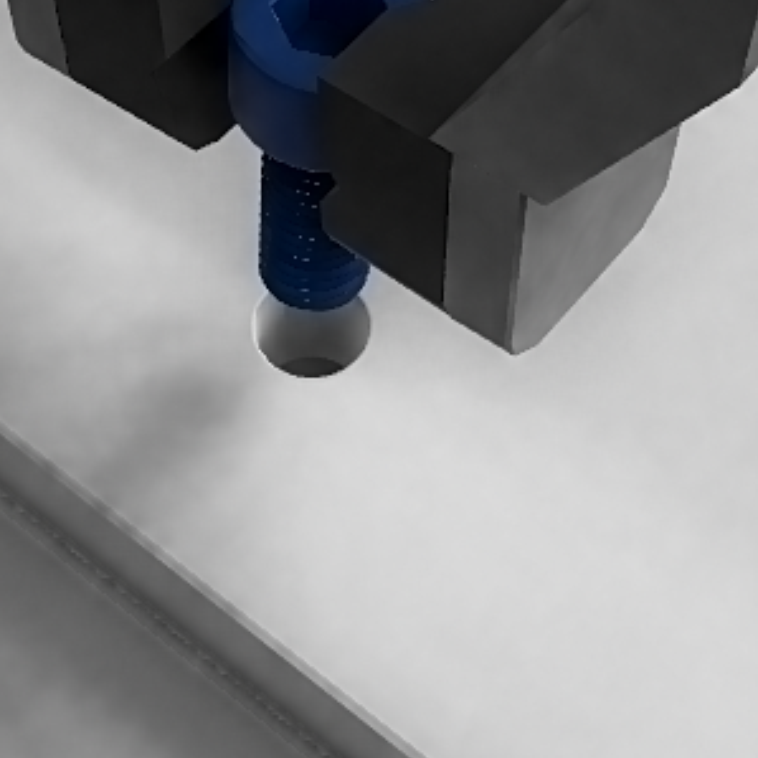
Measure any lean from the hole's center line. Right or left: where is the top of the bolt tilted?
right

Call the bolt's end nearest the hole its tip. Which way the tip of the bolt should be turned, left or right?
It should be turned to the right.

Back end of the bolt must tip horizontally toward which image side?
Left

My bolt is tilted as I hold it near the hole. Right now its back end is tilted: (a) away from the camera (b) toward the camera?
a
